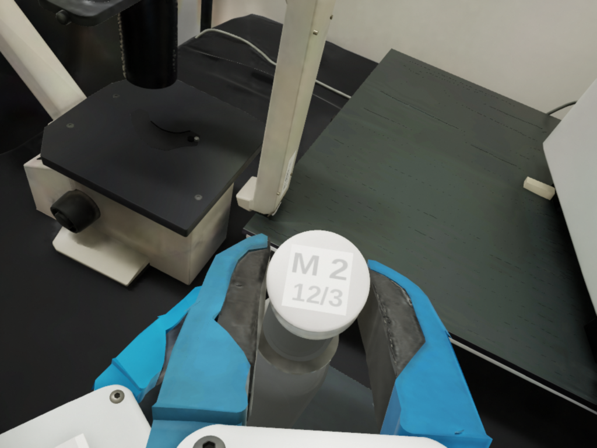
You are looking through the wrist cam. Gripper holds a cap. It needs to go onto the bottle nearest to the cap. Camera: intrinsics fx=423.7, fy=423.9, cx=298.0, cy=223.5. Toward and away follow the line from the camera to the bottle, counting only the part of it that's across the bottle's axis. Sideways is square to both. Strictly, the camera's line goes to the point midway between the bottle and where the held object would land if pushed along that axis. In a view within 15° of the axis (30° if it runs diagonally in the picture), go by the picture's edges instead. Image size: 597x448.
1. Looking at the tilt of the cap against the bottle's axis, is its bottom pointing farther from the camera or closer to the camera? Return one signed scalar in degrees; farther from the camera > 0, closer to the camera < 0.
26
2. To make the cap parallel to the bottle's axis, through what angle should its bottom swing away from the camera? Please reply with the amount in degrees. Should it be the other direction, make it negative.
-26
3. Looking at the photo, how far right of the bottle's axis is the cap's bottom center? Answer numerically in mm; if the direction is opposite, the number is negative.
0.6
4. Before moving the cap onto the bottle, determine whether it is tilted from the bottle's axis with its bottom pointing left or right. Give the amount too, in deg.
3° right
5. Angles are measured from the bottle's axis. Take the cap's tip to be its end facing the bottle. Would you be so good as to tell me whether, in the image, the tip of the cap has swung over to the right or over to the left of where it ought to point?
It has swung 3° over to the right.
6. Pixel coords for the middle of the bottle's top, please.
[308, 303]
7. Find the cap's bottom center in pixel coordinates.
[316, 291]
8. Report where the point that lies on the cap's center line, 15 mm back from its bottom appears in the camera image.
[317, 284]
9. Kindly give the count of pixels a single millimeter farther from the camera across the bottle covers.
1.8
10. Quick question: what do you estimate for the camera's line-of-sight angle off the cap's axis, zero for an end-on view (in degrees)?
10
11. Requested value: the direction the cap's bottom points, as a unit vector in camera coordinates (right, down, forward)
[0.01, 0.32, 0.95]
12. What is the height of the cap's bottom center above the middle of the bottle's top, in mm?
11.2
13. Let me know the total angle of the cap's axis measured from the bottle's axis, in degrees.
26
